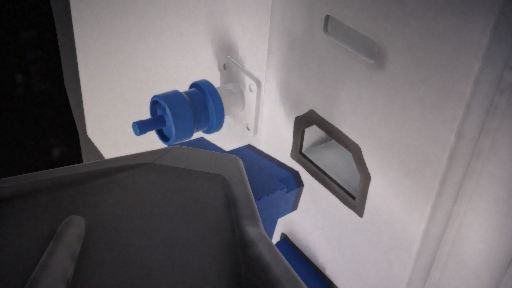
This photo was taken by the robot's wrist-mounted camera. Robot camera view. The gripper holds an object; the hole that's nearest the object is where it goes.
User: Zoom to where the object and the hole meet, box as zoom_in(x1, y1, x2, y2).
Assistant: zoom_in(200, 30, 400, 230)
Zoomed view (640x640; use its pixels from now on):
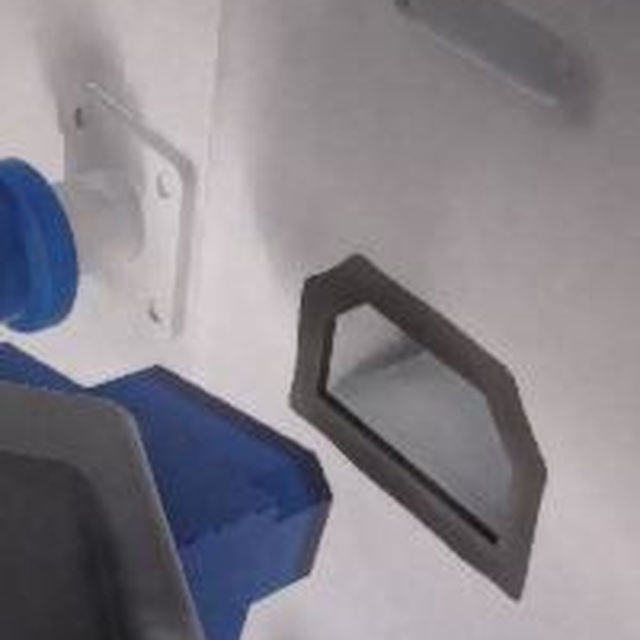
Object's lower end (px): (220, 460)
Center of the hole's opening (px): (412, 409)
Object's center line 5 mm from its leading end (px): (171, 480)
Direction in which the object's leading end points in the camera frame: [0.62, -0.21, 0.76]
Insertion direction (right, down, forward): [0.82, -0.30, 0.49]
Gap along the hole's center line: 13.4 mm
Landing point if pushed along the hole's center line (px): (383, 395)
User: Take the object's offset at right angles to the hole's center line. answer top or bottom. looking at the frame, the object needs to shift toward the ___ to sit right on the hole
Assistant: bottom
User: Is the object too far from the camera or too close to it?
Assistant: Too far from the camera, by 2.4 mm.
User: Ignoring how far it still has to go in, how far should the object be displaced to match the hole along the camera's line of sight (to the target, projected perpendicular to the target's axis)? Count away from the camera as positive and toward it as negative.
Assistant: -2.4 mm
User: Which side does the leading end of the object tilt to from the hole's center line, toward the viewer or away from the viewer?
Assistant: Away
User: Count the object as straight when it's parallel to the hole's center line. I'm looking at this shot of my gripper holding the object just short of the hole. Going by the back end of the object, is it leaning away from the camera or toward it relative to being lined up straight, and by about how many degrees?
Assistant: Toward the camera, 19.5°
